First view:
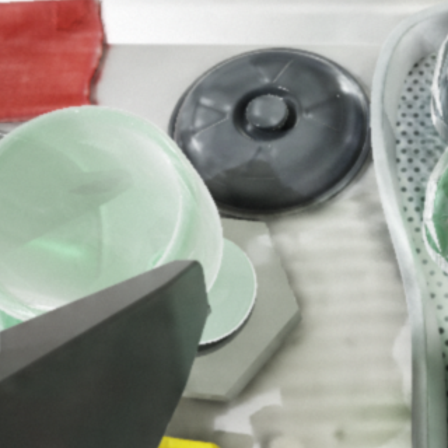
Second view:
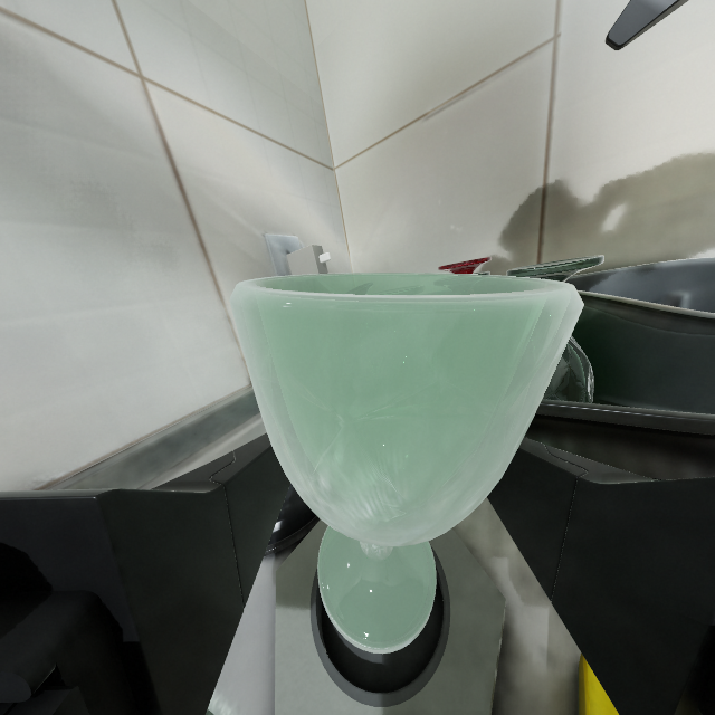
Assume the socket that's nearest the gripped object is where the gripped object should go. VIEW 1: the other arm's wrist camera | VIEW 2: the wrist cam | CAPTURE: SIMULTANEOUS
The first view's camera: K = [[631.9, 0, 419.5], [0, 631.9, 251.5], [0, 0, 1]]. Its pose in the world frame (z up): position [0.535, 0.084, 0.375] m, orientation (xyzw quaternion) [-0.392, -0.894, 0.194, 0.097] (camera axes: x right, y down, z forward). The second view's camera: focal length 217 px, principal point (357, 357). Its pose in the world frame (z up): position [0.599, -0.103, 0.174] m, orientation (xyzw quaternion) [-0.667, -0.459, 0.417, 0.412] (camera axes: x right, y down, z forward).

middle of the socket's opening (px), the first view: (193, 297)
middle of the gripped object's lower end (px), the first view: (200, 288)
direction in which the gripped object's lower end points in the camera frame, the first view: [-0.04, 0.24, 0.97]
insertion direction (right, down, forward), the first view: [-0.02, 0.42, 0.91]
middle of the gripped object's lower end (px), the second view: (375, 560)
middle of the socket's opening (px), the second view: (377, 582)
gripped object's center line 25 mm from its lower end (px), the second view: (376, 534)
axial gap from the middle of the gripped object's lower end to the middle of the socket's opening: 7 mm
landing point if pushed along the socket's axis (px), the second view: (377, 567)
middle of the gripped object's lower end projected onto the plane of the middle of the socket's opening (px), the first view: (204, 292)
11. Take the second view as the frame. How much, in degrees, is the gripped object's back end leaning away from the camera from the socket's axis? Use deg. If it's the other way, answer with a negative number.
-7
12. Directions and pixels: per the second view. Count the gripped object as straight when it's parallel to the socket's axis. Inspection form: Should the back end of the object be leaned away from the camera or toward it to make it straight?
The back end should be leaned 7° away from the camera.
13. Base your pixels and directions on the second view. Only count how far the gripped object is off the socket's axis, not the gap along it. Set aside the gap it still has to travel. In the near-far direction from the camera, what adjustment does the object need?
Move it nearer the camera.
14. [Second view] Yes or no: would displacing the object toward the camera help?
Yes
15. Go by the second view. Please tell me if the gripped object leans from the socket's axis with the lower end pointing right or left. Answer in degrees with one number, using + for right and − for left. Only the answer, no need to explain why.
-9
